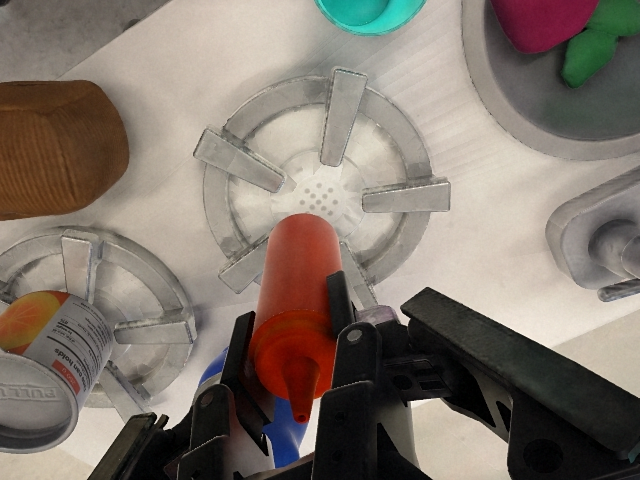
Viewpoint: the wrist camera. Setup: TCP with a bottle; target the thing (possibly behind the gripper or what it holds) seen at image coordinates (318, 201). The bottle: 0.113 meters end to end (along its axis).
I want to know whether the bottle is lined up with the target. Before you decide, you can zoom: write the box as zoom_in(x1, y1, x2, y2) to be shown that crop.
zoom_in(80, 90, 450, 460)
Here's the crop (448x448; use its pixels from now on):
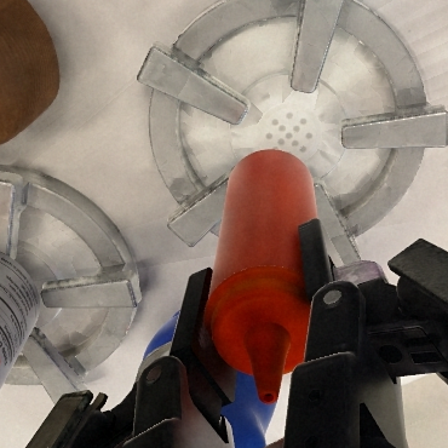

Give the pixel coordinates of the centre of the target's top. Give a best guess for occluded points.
[289, 134]

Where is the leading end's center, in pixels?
[270, 188]

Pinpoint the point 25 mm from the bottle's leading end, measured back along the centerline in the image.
[270, 216]

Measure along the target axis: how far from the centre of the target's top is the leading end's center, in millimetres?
34.2 mm

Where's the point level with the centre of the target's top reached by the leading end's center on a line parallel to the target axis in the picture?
[271, 158]

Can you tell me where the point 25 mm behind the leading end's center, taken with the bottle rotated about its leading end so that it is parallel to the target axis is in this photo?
[269, 215]

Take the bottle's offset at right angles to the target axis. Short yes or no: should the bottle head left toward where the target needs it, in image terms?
No

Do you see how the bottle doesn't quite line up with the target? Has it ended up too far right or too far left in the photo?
It's ended up too far left.

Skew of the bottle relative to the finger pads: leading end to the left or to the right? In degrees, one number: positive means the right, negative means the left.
0

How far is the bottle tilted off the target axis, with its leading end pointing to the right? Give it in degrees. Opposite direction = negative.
0

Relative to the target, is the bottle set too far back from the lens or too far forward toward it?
Too far back from the lens, 11.8 mm.

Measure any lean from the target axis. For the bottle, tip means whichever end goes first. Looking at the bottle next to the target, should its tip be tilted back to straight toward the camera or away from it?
Its tip should be tilted back away from the camera.

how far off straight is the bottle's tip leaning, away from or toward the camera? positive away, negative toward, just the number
-2°

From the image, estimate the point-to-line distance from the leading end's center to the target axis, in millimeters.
14.4
